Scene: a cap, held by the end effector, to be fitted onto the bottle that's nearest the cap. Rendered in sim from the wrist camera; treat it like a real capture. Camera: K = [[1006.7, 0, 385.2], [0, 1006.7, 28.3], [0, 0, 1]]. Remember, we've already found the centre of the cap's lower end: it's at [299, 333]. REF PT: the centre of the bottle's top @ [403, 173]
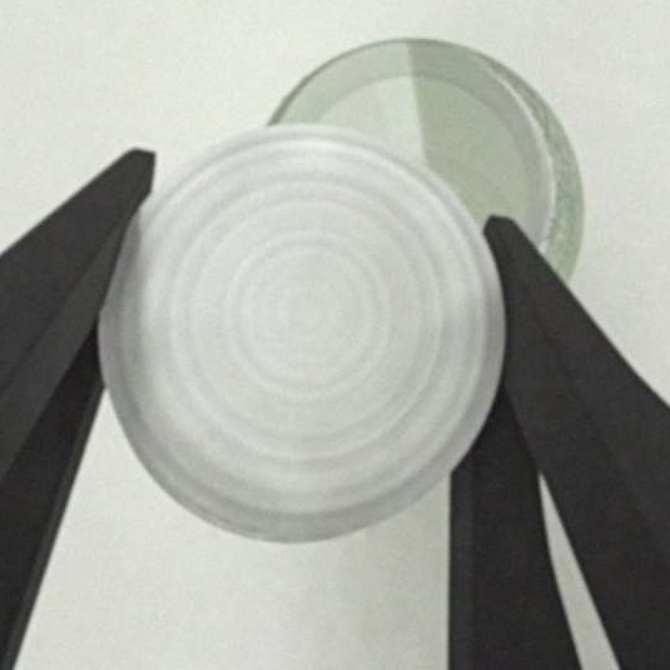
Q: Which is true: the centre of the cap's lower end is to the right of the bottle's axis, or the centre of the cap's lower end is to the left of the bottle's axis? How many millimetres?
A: Left, 10.8 mm
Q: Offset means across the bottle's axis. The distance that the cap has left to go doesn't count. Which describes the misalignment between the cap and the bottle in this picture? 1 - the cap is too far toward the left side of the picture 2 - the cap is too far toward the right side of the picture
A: 1
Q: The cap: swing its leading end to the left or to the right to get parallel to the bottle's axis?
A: Right
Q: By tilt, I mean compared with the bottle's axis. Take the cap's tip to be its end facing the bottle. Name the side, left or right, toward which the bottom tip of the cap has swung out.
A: left
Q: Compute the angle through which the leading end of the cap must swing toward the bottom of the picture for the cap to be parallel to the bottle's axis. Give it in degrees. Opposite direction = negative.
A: -10.3
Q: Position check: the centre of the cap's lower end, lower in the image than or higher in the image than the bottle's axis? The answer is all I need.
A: Lower
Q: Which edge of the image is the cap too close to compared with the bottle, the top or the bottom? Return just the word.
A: bottom
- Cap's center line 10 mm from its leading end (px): [306, 316]
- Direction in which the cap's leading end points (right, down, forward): [-0.14, 0.44, 0.89]
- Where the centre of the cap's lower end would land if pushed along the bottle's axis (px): [315, 331]
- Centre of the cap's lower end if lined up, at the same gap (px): [399, 156]
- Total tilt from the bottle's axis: 15.4°
